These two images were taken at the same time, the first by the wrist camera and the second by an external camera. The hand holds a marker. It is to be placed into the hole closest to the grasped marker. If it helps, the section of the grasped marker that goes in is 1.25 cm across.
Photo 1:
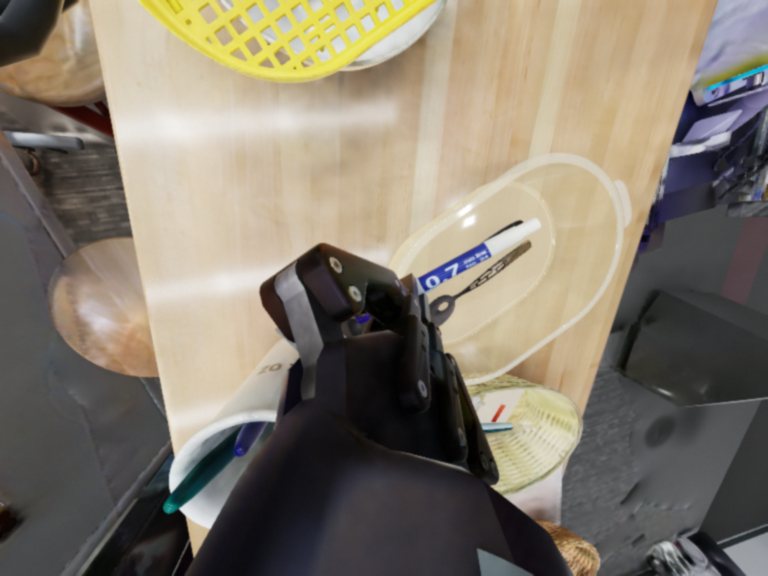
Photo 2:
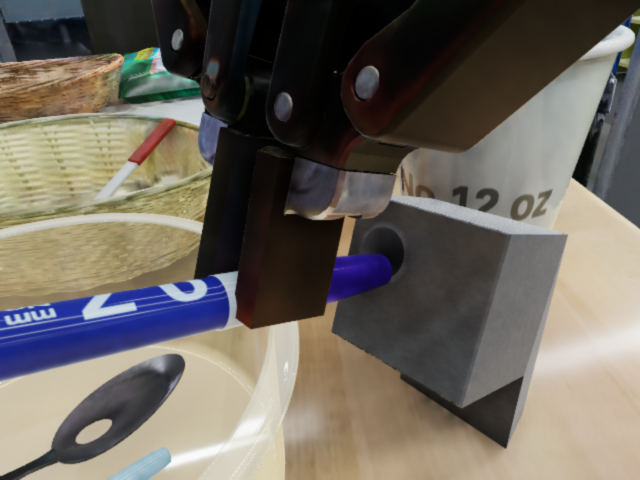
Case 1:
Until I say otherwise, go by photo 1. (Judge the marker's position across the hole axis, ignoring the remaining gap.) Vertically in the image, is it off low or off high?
High

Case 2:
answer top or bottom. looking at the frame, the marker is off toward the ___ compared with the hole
top

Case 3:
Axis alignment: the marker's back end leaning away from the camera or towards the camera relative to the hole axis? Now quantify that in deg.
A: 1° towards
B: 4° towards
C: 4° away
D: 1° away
C

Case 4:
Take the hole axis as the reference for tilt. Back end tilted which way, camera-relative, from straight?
Away from the camera.

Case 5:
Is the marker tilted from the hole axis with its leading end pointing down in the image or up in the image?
down

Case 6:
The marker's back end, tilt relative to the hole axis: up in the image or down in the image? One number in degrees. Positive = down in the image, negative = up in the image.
-2

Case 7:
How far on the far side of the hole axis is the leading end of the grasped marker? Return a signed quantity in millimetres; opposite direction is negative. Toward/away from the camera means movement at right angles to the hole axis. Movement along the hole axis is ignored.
1.5
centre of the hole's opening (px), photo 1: (355, 327)
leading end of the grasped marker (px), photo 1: (358, 318)
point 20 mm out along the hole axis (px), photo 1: (376, 317)
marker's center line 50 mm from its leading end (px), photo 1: (414, 288)
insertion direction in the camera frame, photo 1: [-0.83, 0.43, 0.36]
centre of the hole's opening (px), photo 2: (382, 252)
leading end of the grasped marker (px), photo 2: (379, 269)
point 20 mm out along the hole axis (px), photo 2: (338, 254)
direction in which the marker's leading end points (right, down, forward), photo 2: [0.72, -0.08, 0.69]
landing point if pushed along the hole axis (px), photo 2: (389, 269)
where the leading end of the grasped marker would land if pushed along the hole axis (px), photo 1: (353, 321)

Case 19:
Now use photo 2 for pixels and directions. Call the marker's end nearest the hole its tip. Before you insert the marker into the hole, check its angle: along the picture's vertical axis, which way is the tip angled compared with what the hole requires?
Up

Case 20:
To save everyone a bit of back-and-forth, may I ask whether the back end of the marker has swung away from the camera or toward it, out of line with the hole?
Away

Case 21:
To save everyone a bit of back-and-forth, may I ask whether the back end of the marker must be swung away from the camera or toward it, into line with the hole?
Toward
